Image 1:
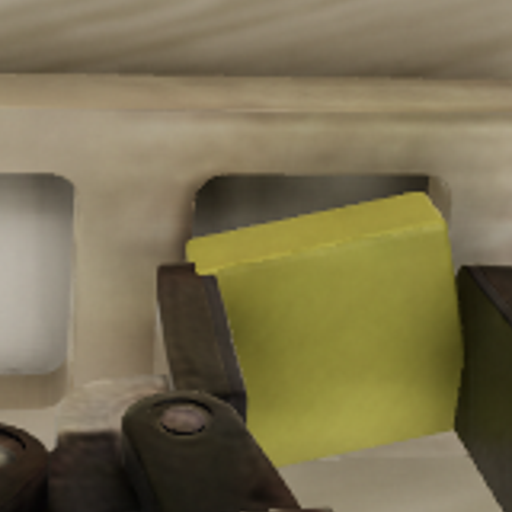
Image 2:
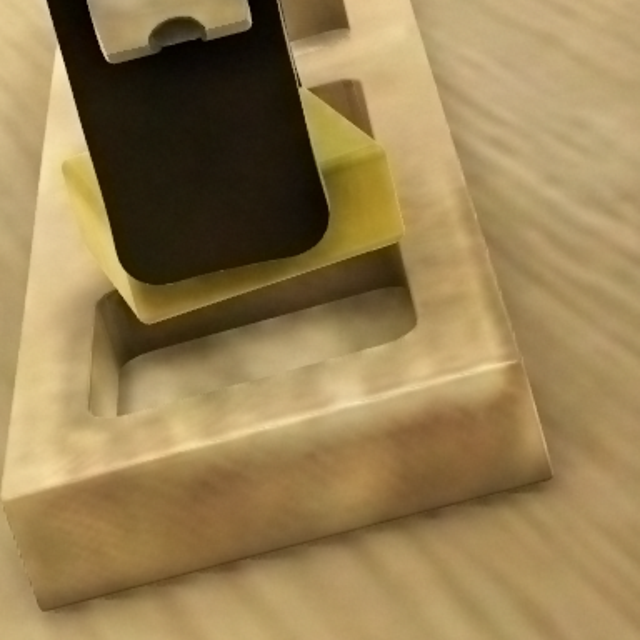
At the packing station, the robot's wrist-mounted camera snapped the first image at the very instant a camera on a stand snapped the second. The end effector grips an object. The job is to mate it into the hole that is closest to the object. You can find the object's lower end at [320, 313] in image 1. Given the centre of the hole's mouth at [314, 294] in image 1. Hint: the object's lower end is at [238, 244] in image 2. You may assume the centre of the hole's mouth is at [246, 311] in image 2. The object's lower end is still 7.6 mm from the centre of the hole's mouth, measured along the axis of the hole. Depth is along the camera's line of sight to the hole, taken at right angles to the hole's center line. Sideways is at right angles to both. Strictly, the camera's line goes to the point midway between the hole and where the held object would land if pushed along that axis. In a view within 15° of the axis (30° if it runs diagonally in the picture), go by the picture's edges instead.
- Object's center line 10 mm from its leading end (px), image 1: [336, 350]
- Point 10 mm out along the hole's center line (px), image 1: [331, 331]
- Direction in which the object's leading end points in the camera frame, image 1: [-0.06, -0.30, 0.95]
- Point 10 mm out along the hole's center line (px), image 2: [221, 231]
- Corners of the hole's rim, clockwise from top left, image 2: [94, 292], [392, 209], [421, 333], [86, 424]
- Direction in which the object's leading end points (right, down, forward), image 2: [0.27, 0.90, 0.34]
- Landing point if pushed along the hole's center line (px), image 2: [257, 305]
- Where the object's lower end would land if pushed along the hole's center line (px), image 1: [307, 286]

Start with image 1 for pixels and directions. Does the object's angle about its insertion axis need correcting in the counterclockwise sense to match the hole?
No.

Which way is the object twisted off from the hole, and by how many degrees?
Counterclockwise, 14°

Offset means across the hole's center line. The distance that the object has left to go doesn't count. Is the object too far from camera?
No

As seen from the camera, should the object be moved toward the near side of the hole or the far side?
far

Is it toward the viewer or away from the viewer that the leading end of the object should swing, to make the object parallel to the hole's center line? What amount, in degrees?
Toward, 3°

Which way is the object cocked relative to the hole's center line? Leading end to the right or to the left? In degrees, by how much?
Right, 1°
